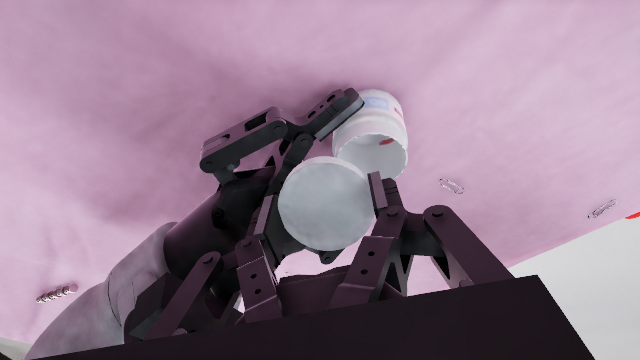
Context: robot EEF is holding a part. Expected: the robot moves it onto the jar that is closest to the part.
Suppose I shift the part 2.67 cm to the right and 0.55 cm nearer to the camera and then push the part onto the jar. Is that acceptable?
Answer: Not yet. Tilt the part's rear end 24 degrees further from the camera, pivoting on its leading end. Then make that move, and guide it straight on.

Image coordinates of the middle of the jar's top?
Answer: (370, 161)

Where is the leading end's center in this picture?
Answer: (326, 199)

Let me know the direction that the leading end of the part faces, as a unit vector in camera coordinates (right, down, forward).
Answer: [0.09, -0.35, 0.93]

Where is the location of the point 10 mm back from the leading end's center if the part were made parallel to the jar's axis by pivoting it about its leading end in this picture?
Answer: (326, 212)

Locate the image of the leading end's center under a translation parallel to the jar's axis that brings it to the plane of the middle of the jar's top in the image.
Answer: (328, 168)
